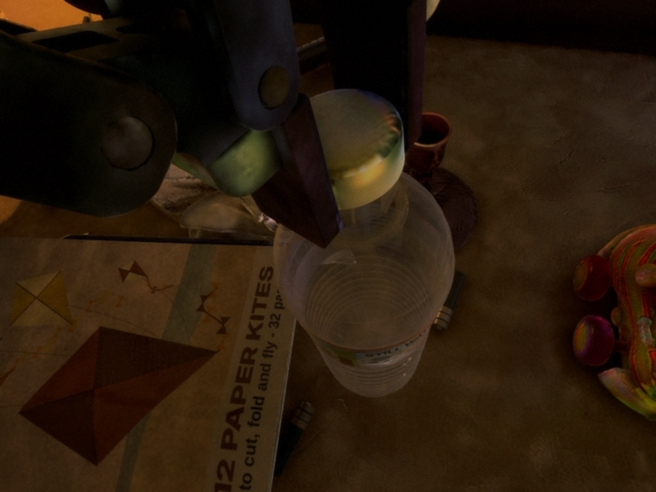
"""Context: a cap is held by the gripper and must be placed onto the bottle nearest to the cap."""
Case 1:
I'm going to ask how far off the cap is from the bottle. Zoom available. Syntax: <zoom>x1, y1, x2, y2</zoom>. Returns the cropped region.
<zoom>250, 70, 430, 250</zoom>
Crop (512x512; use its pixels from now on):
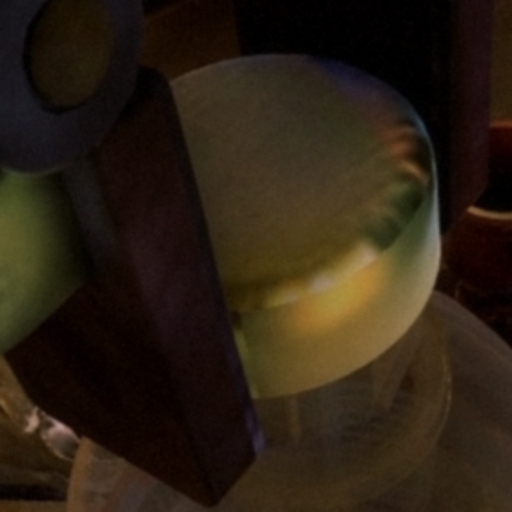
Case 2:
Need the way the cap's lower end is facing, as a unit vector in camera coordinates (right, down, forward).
[0.18, 0.52, 0.83]
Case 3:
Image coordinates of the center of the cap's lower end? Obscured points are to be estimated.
(266, 263)
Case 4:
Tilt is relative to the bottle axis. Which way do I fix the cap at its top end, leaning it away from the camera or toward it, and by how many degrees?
Toward the camera, 3°
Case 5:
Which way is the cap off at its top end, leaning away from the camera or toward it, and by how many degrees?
Away from the camera, 3°
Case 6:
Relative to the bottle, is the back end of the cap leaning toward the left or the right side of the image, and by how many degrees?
Toward the left side, 3 degrees
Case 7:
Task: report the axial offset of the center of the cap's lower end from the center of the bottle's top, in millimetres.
7.7 mm
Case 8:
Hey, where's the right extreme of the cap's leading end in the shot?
(438, 232)
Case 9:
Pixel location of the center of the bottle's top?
(292, 295)
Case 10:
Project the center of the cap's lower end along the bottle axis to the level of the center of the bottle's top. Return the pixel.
(274, 319)
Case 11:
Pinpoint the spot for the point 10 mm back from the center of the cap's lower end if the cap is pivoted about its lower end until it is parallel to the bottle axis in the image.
(254, 175)
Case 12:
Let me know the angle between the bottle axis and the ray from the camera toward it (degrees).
40°
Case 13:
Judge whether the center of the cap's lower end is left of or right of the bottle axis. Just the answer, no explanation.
left
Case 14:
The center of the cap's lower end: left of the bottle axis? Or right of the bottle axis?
left
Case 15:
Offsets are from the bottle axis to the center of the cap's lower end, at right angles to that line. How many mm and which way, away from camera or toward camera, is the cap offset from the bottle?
2.5 mm toward the camera.
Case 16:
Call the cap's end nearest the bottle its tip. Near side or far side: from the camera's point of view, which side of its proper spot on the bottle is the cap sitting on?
Near side
